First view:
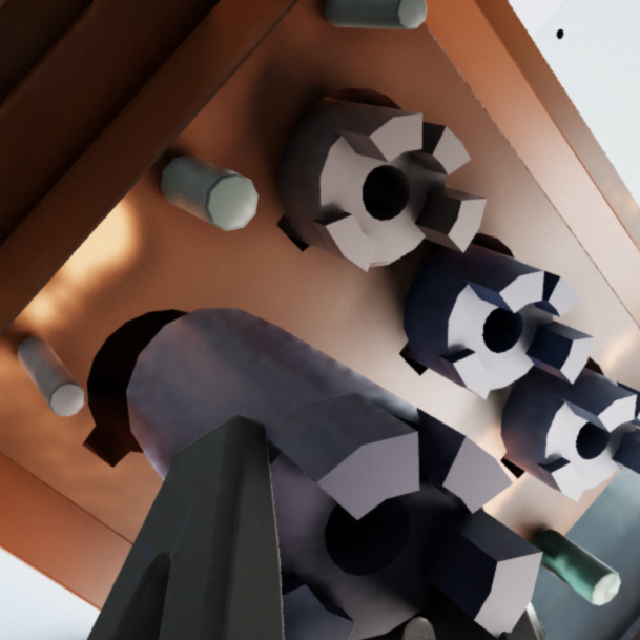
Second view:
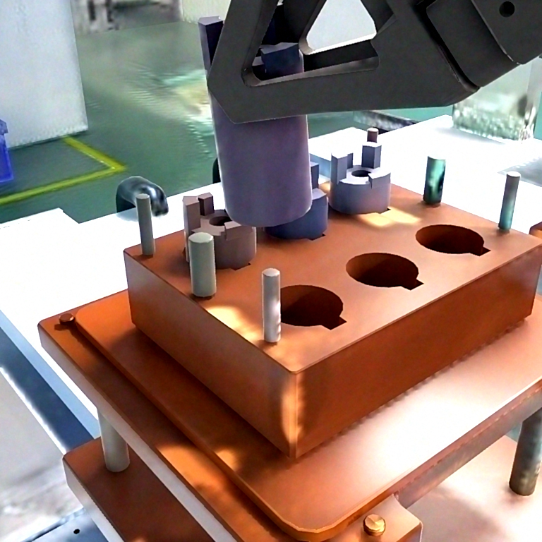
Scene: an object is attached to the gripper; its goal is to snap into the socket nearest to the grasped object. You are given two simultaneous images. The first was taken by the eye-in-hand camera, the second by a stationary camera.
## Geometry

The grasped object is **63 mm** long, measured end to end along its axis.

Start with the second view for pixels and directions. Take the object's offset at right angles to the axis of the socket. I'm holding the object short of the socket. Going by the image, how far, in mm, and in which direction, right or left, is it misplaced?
14 mm, left
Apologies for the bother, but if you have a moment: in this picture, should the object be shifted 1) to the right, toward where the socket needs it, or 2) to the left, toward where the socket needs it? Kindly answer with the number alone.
1
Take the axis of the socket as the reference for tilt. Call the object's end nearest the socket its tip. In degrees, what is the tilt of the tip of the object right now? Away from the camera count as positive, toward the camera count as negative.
+4°
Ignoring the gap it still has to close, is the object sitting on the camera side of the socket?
Yes
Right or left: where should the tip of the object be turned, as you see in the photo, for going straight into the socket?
left
